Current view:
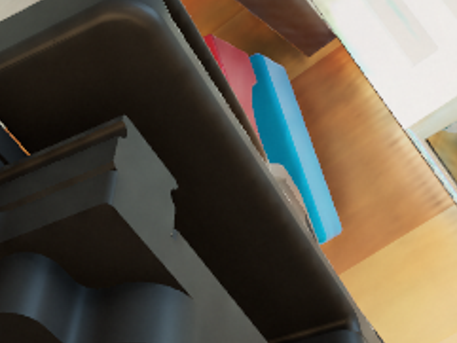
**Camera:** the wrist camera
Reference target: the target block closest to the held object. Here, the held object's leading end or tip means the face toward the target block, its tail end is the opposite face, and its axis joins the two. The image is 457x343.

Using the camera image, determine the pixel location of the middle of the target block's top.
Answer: [244, 161]
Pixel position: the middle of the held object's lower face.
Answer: [235, 168]
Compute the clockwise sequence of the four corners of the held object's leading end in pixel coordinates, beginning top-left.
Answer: [158, 91], [247, 52], [320, 255], [222, 287]
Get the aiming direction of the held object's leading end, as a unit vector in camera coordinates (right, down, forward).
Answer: [0.38, 0.10, 0.92]
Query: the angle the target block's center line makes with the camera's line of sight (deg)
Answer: 18
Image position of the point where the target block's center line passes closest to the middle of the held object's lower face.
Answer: [242, 161]
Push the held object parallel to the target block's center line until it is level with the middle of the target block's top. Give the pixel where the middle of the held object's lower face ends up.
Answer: [237, 168]
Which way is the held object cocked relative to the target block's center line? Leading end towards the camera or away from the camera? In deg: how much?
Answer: 1° towards
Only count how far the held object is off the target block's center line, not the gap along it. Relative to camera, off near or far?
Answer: Far
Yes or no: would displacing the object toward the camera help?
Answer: Yes
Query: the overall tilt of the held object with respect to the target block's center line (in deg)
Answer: 1
